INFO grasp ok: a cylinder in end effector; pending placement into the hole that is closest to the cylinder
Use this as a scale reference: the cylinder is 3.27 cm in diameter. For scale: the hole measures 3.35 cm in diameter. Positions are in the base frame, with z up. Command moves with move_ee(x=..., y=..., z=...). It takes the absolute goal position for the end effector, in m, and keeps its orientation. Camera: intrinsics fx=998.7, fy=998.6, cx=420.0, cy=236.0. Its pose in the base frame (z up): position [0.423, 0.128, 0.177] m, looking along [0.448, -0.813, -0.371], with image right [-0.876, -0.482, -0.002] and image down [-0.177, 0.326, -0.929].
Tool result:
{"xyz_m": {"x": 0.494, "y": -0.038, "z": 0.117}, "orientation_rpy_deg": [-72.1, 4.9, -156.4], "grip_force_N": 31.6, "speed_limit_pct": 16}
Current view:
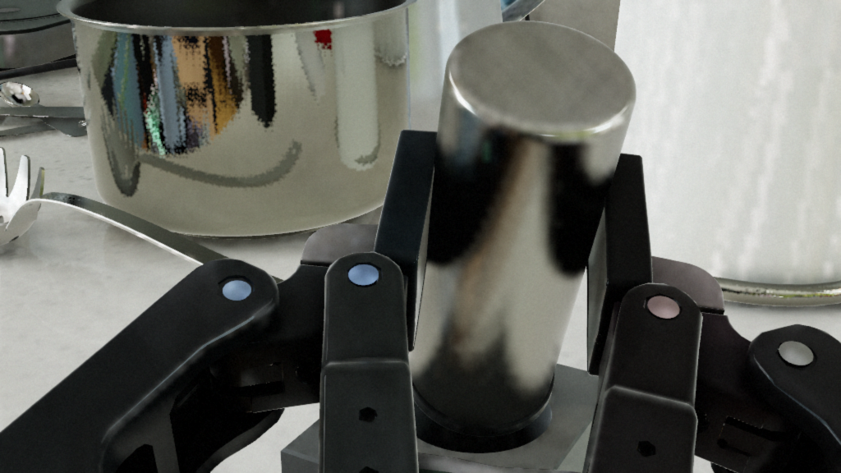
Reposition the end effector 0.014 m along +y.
move_ee(x=0.494, y=-0.024, z=0.117)
